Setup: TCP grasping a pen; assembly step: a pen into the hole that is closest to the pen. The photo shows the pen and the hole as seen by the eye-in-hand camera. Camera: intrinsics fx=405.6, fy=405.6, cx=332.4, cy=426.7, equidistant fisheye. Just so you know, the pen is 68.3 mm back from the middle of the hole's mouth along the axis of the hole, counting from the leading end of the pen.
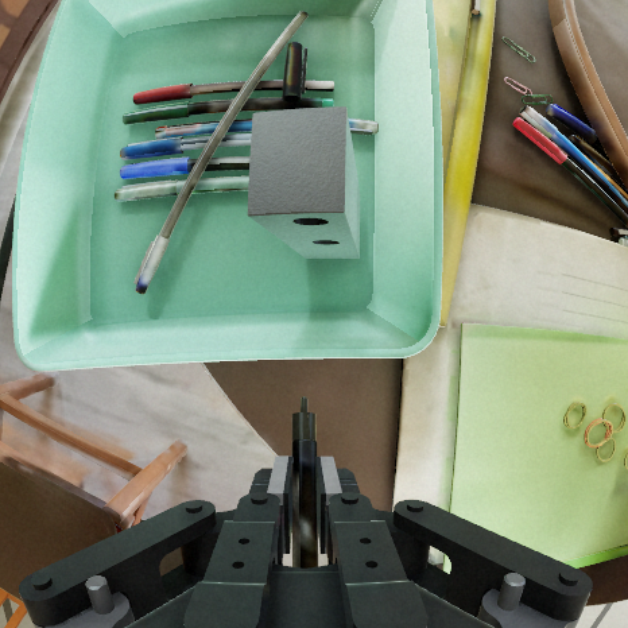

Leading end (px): (304, 396)
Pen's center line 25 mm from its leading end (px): (303, 459)
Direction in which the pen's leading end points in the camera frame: [-0.01, -0.99, 0.15]
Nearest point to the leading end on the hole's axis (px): (308, 398)
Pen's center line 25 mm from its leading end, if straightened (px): (304, 455)
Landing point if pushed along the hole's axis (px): (306, 224)

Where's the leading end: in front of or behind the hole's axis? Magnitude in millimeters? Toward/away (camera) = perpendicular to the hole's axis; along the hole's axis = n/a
Unclear from this view: probably between 3.0 mm in front and 7.0 mm behind. A closer look or another angle would help.

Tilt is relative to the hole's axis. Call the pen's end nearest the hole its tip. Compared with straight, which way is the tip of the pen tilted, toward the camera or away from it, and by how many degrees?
Away from the camera, 24.8°

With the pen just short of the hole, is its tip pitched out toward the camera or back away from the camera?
Back away from the camera
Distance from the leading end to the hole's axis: 4.7 mm
